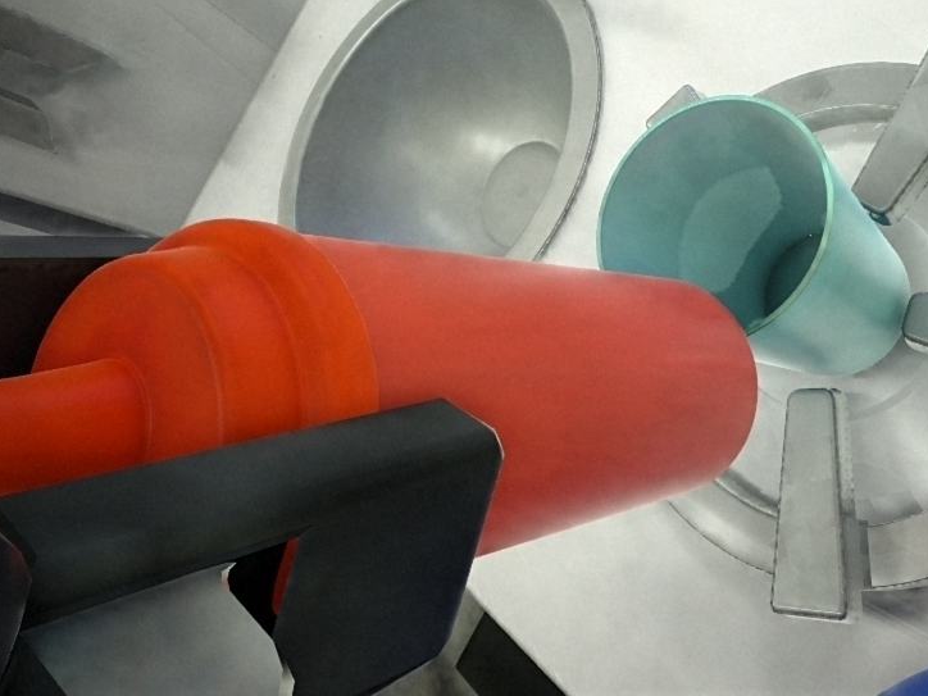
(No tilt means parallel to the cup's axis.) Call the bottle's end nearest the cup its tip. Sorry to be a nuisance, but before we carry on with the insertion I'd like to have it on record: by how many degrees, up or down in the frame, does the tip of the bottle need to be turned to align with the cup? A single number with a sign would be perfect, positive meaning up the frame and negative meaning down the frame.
-9°

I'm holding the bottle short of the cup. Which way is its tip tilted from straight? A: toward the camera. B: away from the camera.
B

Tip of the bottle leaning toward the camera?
No

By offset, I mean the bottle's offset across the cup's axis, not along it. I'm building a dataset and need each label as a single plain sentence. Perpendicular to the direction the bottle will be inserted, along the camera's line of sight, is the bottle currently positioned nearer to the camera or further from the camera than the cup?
It is positioned nearer to the camera.

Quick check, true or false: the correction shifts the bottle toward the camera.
False

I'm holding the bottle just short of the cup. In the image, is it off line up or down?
down
